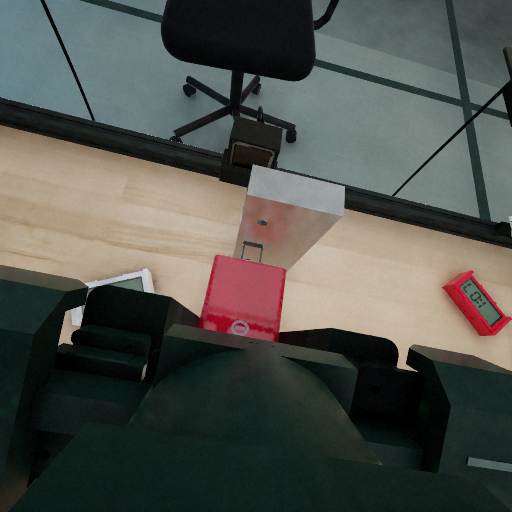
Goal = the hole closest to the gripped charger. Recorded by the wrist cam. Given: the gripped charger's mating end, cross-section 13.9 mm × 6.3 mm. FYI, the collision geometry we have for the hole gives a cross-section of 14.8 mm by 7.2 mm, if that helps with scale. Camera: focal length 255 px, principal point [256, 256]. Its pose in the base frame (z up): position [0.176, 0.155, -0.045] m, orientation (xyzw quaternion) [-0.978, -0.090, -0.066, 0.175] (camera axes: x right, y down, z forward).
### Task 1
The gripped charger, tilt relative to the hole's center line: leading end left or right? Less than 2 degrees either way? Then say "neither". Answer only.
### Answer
neither

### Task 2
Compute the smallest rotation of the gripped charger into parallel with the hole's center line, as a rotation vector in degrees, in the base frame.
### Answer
[2, 0, 1]

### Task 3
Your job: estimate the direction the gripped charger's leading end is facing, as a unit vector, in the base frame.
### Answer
[0.01, 1.00, -0.03]

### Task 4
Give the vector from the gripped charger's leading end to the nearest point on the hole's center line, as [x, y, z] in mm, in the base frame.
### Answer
[0.3, 0.0, -3.0]

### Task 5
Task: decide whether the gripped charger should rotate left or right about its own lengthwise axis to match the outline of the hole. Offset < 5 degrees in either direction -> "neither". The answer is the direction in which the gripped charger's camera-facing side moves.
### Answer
neither

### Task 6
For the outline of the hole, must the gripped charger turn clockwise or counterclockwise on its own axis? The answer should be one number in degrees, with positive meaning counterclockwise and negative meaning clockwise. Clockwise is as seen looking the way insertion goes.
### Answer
-0.4

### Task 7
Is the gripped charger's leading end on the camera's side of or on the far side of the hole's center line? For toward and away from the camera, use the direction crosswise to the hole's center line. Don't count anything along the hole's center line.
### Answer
camera's side

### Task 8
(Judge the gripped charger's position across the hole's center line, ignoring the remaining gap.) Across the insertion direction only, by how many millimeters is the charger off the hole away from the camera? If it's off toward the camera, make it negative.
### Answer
-3.0 mm

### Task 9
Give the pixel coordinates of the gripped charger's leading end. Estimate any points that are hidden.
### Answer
[252, 246]

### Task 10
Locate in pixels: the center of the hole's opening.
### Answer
[253, 244]

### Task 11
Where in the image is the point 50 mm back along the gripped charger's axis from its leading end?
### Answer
[240, 317]

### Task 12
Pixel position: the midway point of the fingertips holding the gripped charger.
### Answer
[236, 331]

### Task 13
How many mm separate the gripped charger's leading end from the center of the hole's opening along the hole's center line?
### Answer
3.0 mm

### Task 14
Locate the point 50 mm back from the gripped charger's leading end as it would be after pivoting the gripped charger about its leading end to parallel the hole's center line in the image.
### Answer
[240, 317]

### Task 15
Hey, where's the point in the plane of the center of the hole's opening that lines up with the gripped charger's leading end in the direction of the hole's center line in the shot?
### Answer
[253, 243]

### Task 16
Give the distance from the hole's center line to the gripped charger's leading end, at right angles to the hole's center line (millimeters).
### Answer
3.0 mm
